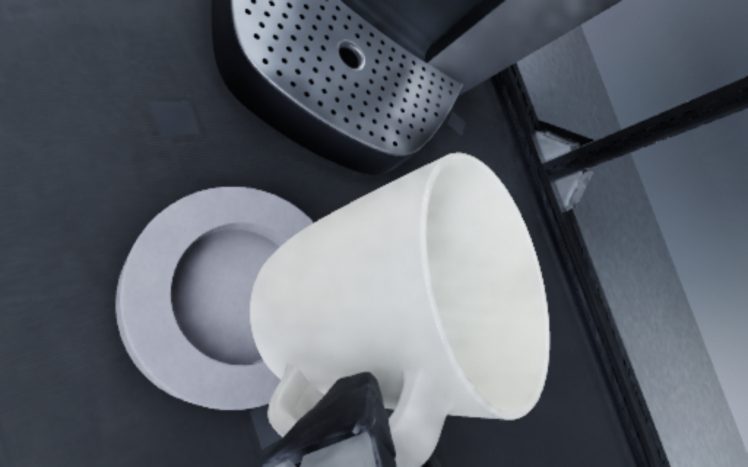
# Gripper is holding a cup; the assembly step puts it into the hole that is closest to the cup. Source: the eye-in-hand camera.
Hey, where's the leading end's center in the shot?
(308, 314)

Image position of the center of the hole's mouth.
(248, 291)

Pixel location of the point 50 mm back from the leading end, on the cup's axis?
(401, 295)

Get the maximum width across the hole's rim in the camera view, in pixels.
143 px

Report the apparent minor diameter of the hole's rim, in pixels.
141 px

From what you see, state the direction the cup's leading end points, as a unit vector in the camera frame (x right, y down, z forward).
[-0.76, 0.25, 0.61]

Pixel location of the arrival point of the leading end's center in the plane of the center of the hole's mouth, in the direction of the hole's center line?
(273, 321)

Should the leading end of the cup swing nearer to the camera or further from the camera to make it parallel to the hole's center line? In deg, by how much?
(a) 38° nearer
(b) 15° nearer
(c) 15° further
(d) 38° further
c

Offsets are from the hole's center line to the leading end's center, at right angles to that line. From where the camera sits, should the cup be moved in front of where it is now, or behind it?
in front

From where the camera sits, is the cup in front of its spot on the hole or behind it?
behind

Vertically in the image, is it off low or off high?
Low

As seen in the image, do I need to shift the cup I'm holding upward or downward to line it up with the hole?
upward

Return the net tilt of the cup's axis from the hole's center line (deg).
15°
